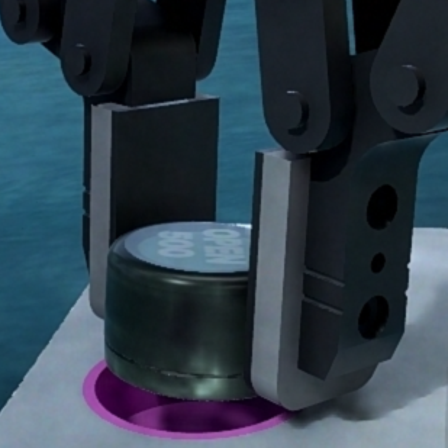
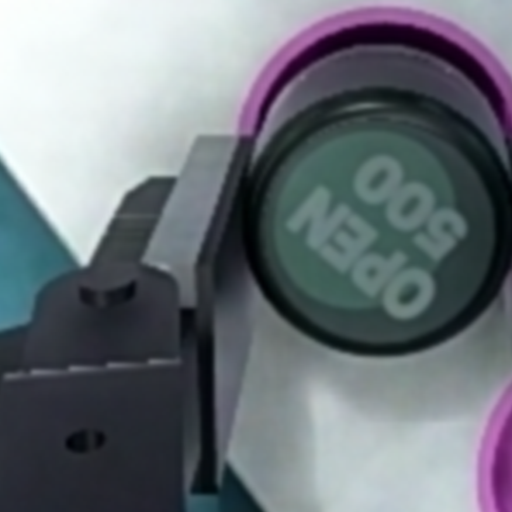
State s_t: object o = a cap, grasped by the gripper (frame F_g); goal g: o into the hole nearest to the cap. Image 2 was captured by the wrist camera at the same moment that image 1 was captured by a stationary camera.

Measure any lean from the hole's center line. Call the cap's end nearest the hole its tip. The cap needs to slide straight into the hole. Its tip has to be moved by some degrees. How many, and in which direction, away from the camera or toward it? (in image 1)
2 degrees, away from the camera.
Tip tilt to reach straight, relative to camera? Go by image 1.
2° away from the camera.
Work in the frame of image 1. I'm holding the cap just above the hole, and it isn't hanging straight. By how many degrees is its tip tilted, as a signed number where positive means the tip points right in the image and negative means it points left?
-5°
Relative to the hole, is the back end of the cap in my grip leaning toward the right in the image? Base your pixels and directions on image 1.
Yes
